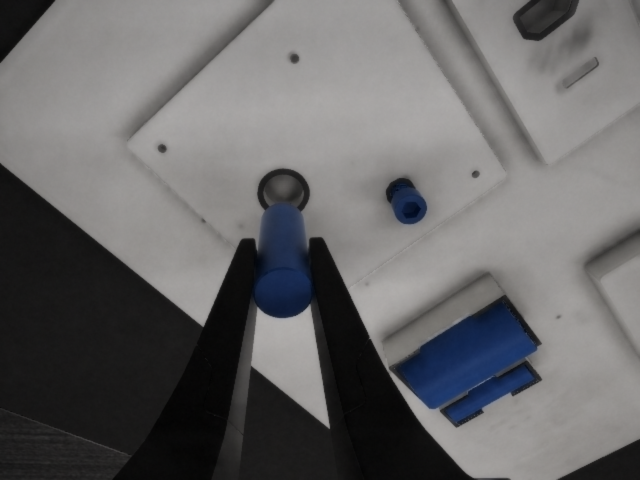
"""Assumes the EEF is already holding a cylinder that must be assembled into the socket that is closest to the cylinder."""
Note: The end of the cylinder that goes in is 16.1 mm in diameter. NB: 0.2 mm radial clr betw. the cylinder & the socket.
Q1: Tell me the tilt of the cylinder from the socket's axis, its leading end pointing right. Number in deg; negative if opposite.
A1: -1
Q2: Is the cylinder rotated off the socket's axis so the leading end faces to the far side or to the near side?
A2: Far side
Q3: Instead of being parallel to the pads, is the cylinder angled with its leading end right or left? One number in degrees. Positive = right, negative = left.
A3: 0
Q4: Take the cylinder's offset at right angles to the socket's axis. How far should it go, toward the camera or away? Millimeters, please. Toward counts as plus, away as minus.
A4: +1.5 mm
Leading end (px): (282, 222)
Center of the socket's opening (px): (283, 193)
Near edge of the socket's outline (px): (284, 174)
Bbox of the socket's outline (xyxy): [263, 174, 303, 212]
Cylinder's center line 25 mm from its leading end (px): (283, 252)
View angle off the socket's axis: 22°
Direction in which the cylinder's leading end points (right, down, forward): [-0.09, -0.41, 0.91]
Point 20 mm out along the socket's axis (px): (283, 213)
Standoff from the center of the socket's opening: 24.6 mm
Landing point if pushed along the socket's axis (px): (283, 197)
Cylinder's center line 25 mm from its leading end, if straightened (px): (281, 256)
